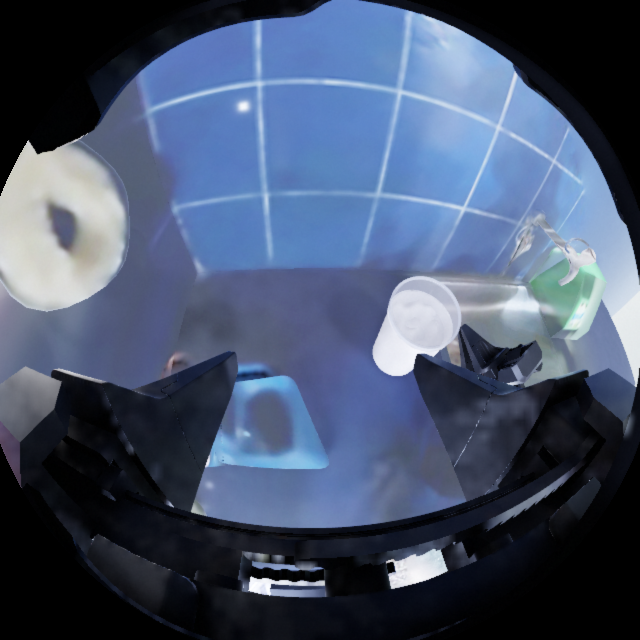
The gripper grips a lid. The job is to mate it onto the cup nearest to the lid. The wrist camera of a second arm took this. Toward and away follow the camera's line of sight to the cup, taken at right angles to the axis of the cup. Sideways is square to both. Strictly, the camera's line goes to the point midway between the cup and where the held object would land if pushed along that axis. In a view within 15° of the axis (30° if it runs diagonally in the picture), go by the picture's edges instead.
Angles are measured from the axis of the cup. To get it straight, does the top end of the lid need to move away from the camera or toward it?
Away

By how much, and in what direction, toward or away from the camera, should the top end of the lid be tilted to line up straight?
13° away from the camera

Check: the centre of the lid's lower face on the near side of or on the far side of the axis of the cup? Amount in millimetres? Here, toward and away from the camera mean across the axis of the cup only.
0 mm
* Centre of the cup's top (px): (421, 318)
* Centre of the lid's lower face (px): (425, 312)
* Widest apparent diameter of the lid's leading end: 76 px
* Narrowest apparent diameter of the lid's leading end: 65 px
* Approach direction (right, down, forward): [-0.06, 0.53, 0.84]
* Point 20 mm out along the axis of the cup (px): (427, 311)
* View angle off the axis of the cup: 42°
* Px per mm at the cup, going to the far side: 0.5
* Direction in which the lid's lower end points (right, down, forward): [0.07, 0.35, 0.93]
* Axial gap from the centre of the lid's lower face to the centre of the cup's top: 14 mm
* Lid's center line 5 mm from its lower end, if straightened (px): (426, 310)
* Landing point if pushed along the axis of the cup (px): (421, 317)
